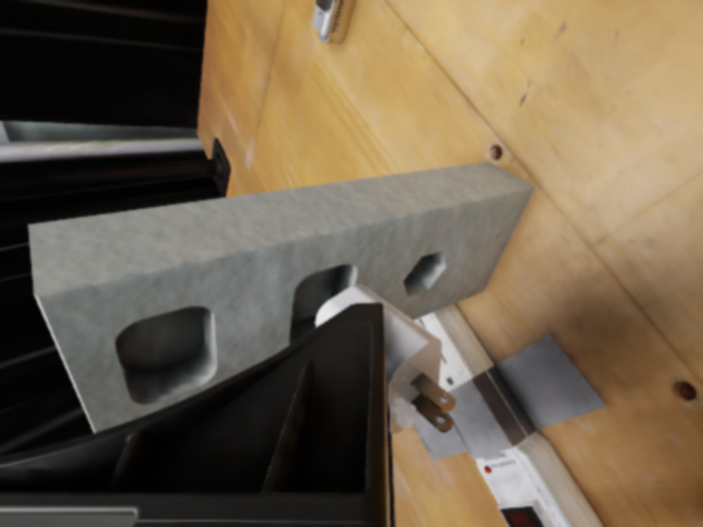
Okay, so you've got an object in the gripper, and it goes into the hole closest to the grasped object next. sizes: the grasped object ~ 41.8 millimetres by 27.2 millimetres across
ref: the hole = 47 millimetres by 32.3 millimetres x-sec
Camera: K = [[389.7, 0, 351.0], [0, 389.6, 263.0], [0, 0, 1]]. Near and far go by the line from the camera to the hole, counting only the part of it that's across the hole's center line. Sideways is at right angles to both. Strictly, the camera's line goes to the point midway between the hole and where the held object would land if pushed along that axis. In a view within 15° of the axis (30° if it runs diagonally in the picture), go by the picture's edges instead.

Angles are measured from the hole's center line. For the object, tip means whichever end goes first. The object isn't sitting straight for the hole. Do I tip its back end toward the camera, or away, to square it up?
Away
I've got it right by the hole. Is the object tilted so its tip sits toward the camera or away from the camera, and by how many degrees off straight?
Tip away from the camera, 4°
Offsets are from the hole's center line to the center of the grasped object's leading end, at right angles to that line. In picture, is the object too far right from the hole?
Yes
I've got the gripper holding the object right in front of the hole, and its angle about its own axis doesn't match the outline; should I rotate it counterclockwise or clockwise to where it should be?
Rotate it 13° clockwise.
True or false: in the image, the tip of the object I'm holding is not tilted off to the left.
False
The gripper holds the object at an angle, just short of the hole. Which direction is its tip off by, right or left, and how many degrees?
Left, 9 degrees
